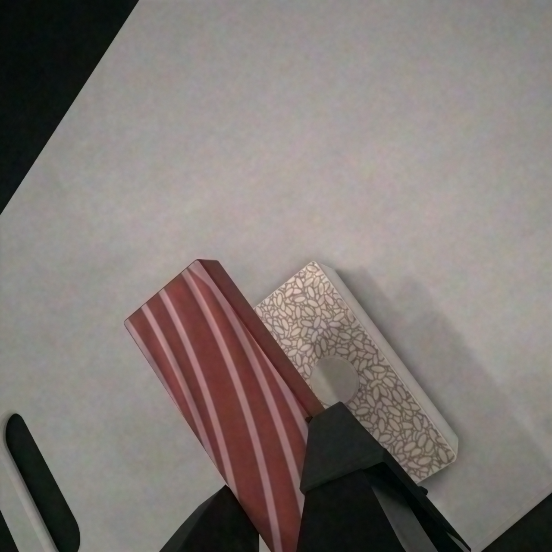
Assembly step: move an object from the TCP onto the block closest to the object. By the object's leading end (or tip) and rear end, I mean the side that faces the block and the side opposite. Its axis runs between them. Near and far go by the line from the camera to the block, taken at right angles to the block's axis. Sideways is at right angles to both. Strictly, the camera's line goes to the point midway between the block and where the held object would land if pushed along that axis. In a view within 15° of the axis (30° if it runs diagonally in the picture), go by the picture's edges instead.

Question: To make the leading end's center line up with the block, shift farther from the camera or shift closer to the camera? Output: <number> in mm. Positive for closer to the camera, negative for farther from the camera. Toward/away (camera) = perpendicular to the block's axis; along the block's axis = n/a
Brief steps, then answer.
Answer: Leading end at (272, 420), block at (332, 381)
Gap along the axis ≈ 37.4 mm
Pushed straight on, it lands at (323, 395)
Its miss has a component of 14.0 px farther from the camera
Scale that way ≈ 3.06 px/mm
Offset = 14.0 / 3.06 = 4.6 mm
=> 4.6
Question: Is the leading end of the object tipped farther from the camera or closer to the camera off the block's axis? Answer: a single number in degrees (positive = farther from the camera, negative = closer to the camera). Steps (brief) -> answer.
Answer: Leading end at (272, 420)
10 mm back along its center line: (256, 436)
If it were straight, that would be at (251, 430)
The difference has a component of 1.9 px closer to the camera
At about 4.27 px/mm, that's 1.9 / 4.27 = 0.4 mm
Its rear end leans asin(0.4 / 10) = 2° that way, so its leading end points farther from the camera
=> 2
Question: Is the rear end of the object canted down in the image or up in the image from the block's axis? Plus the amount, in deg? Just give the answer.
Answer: down, 9°
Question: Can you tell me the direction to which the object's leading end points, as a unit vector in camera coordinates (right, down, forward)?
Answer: [0.32, -0.01, 0.95]
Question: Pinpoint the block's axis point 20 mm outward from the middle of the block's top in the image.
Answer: (310, 390)
